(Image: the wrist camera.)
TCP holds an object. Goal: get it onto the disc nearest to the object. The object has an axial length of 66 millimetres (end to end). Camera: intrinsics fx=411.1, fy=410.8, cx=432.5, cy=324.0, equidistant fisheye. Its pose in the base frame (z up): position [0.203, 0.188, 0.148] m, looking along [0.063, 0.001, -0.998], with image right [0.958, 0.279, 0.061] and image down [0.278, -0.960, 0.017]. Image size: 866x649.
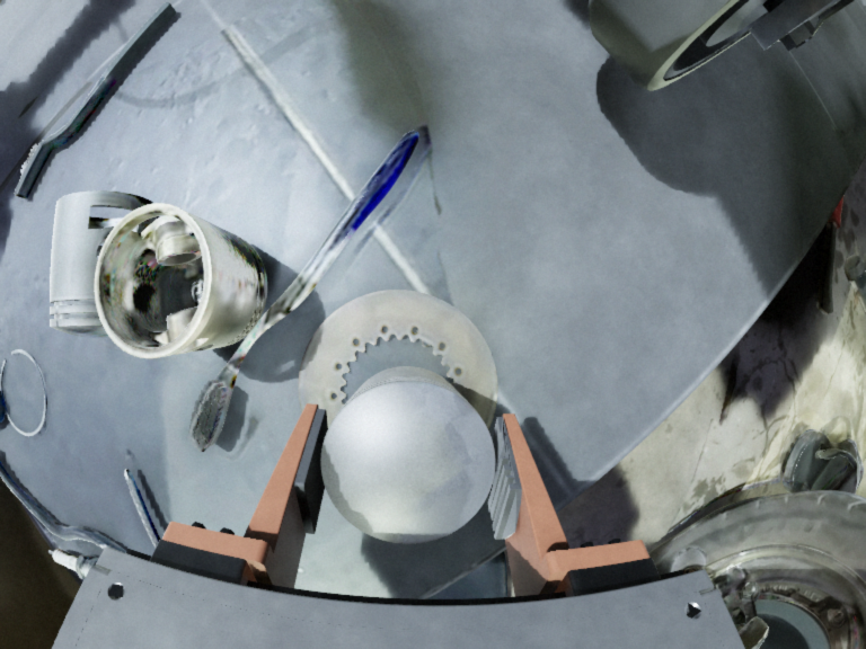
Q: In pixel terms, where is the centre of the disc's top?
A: (397, 391)
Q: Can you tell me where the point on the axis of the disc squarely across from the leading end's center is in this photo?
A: (397, 395)
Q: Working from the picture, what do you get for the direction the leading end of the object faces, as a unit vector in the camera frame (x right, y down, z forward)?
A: [-0.07, 0.03, 1.00]
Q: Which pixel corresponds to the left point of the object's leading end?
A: (345, 426)
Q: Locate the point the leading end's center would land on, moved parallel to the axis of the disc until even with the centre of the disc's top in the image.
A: (407, 422)
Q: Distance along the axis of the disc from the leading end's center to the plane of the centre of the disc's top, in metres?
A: Hard to tell when looking along the axis: roughly 0.0020 to 0.0220 m. A side view would settle it.
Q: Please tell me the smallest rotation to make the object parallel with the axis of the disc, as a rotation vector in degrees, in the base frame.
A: [3, 0, 0]
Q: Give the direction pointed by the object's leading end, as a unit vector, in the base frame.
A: [0.01, -0.05, -1.00]
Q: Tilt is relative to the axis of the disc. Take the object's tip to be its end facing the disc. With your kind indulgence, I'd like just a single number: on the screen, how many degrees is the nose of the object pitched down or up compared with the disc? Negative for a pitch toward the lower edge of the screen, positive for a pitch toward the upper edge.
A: -3°
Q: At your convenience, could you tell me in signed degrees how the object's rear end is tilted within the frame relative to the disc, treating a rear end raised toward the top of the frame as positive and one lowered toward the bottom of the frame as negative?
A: +3°
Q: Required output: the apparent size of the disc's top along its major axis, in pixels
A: 200 px
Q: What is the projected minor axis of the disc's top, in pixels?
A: 195 px
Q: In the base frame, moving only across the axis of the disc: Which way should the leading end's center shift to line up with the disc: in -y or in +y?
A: +y
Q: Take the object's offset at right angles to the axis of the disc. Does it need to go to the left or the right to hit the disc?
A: left
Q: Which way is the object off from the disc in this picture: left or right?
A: right
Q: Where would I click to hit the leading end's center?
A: (407, 427)
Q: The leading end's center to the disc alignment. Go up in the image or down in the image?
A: up
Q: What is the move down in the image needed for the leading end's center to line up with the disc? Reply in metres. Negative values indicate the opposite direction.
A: -0.0153
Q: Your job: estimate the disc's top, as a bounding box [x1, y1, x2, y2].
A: [298, 290, 497, 485]
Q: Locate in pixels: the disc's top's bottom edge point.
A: (399, 486)
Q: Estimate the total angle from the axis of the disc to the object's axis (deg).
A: 3°
